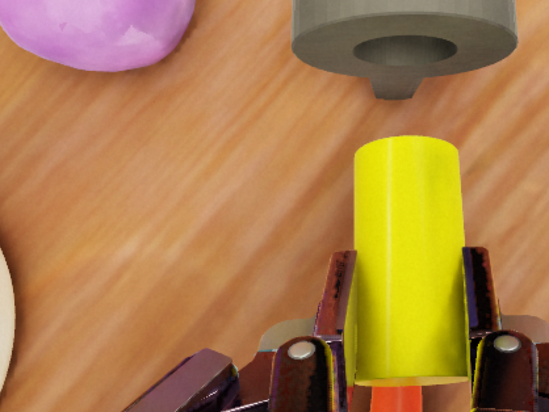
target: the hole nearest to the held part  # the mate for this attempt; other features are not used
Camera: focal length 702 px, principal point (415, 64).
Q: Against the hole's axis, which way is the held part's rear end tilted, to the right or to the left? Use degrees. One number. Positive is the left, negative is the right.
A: -1

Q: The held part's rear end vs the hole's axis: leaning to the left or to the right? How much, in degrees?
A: right, 1°

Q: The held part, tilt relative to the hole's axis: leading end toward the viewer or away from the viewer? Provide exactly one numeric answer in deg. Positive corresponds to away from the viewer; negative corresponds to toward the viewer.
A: 13

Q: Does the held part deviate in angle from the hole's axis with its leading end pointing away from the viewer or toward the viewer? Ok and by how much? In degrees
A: away, 13°

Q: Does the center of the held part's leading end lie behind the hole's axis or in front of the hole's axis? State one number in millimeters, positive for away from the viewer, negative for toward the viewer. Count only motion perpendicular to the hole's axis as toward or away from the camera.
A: 2
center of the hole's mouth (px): (405, 51)
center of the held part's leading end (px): (406, 155)
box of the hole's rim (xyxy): [352, 35, 457, 65]
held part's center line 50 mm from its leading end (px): (413, 340)
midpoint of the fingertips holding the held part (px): (411, 281)
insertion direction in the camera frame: [-0.03, -0.96, 0.27]
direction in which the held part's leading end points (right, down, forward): [-0.04, -0.88, 0.48]
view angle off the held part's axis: 69°
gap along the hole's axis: 30 mm
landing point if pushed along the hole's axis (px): (403, 53)
